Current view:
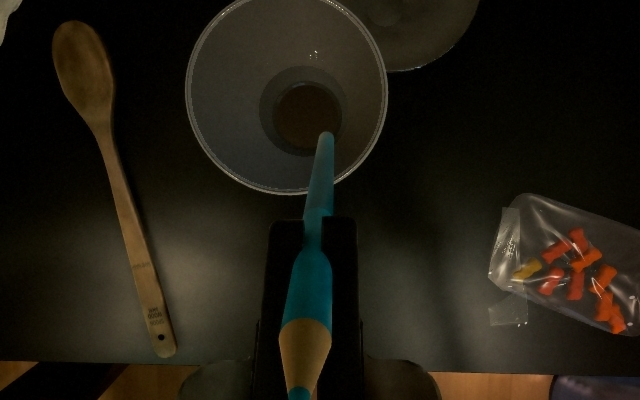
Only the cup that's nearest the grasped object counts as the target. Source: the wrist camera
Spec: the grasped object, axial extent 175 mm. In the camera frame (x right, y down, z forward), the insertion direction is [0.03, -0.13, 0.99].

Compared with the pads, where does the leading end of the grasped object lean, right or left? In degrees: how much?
0°
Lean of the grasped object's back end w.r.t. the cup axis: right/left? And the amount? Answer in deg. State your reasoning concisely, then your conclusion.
Leading end at [326, 138]
50 mm back along its center line: [324, 162]
If it were straight, that would be at [324, 137]
The difference has a component of 0.3 px left
At about 2.72 px/mm, that's 0.3 / 2.72 = 0.1 mm
Its back end leans asin(0.1 / 50) = 0° that way
So: 0°
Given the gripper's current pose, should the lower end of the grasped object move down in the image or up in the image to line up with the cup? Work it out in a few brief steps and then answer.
Leading end at [326, 138], cup at [285, 94]
Gap along the axis ≈ 3.6 mm
Pushed straight in, it lands at [326, 138]
Its miss has a component of 44.9 px down in the image
Scale that way ≈ 2.11 px/mm
Offset = 44.9 / 2.11 = 21.3 mm
So: Up
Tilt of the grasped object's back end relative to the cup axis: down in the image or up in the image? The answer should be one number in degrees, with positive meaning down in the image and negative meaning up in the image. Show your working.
Leading end at [326, 138]
50 mm back along its center line: [324, 162]
If it were straight, that would be at [324, 137]
The difference has a component of 24.8 px down in the image
At about 2.73 px/mm, that's 24.8 / 2.73 = 9.1 mm
Its back end leans asin(9.1 / 50) = 10° that way, so its leading end points up in the image
So: 10
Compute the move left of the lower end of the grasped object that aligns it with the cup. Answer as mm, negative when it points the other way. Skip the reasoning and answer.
19.7
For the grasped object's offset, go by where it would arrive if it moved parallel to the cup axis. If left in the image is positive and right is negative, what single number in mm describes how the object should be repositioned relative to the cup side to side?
+19.7 mm
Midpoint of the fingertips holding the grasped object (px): [316, 242]
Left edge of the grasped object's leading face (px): [318, 138]
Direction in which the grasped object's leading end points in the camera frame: [0.03, -0.30, 0.95]
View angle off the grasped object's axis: 10°
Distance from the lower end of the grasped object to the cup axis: 29.0 mm
